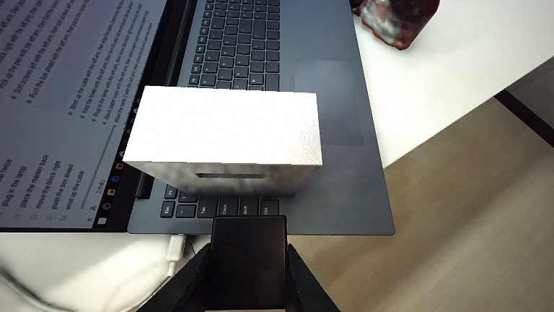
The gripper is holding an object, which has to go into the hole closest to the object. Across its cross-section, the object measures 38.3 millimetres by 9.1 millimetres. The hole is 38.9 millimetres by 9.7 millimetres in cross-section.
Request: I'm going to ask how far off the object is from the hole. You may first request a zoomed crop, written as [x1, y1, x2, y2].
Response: [140, 112, 340, 312]
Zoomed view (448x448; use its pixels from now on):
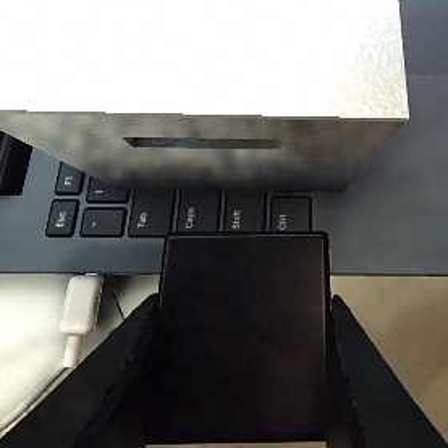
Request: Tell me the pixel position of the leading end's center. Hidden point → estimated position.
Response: (248, 232)
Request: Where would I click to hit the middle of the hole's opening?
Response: (205, 143)
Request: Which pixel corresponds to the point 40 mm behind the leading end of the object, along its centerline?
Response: (239, 438)
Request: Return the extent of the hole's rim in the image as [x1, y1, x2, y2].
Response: [120, 136, 282, 149]
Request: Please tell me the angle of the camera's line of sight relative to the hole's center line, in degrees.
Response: 75.0 degrees
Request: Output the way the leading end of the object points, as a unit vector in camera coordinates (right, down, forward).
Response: [-0.01, -0.91, 0.41]
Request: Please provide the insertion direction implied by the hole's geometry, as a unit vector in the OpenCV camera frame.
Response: [0.00, -0.93, 0.36]
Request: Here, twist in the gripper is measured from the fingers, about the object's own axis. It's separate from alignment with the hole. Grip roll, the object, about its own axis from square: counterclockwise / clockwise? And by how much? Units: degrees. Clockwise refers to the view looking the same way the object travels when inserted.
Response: Counterclockwise, 1.5 degrees
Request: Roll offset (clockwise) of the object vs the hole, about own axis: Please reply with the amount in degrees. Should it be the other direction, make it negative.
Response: -2.4
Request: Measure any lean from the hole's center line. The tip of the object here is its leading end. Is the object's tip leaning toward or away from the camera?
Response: It's leaning away from the camera.
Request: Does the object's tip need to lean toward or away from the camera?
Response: It needs to lean toward the camera.
